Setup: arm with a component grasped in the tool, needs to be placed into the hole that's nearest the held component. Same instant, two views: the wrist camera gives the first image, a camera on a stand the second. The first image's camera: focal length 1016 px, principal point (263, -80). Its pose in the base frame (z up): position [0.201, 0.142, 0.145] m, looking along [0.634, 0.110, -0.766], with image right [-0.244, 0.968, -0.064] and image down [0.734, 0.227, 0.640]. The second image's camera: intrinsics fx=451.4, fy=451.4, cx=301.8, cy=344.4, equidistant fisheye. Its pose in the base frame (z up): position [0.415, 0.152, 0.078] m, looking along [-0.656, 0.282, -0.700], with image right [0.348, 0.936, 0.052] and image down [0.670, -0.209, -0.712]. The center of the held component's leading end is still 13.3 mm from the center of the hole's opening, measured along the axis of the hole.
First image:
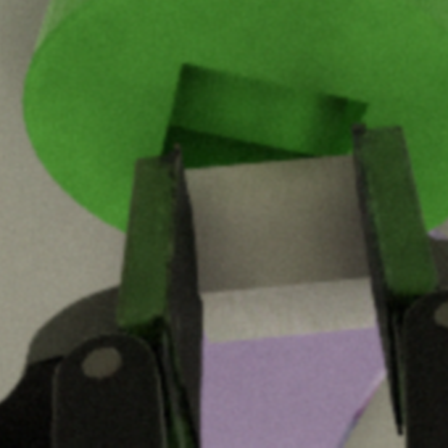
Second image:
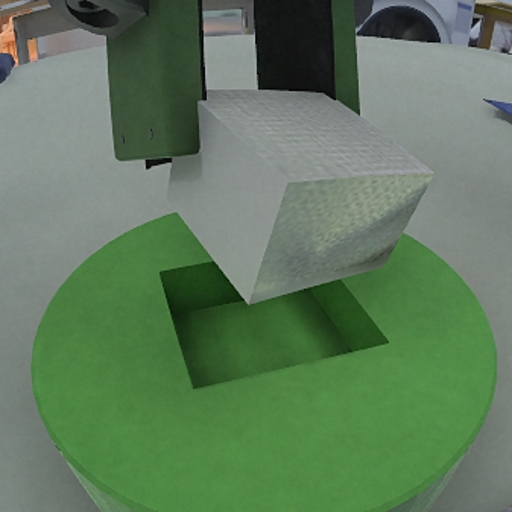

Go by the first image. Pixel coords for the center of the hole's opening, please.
(257, 140)
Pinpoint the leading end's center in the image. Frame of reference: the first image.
(275, 193)
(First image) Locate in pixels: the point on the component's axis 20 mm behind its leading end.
(286, 310)
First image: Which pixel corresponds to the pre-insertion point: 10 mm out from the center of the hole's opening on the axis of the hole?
(254, 184)
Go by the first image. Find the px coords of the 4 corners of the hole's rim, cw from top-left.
(183, 62), (375, 104), (323, 207), (150, 172)
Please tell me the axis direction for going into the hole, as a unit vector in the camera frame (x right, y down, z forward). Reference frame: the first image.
[0.06, -0.64, 0.77]
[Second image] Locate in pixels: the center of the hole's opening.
(263, 303)
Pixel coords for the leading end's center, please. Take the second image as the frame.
(276, 230)
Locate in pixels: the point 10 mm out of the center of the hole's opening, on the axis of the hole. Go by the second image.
(263, 258)
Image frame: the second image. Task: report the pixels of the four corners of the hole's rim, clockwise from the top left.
(159, 271), (318, 244), (389, 343), (185, 391)
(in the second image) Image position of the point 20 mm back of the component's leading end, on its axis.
(311, 130)
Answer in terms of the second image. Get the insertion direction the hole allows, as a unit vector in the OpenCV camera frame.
[-0.05, 0.71, 0.70]
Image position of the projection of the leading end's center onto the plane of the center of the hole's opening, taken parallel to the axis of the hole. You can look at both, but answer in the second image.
(275, 290)
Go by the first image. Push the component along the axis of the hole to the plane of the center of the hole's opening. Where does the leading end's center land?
(278, 133)
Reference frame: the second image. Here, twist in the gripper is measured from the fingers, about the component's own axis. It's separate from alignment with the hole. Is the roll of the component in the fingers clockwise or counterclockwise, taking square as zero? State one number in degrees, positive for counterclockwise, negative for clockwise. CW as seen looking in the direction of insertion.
-3
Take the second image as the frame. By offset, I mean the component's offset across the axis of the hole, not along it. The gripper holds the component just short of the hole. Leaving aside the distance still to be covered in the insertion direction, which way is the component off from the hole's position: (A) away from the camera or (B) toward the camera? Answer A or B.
A
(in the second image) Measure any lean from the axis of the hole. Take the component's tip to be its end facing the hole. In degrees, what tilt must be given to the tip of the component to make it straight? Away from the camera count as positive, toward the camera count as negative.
-7°
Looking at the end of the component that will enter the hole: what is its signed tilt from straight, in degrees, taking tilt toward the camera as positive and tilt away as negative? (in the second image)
-7°
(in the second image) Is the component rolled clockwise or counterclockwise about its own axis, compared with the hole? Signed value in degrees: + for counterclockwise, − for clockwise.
16
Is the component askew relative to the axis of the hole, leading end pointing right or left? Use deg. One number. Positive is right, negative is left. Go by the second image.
-14
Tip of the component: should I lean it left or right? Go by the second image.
Right.
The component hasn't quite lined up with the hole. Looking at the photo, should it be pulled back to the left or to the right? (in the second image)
It should be pulled back to the left.
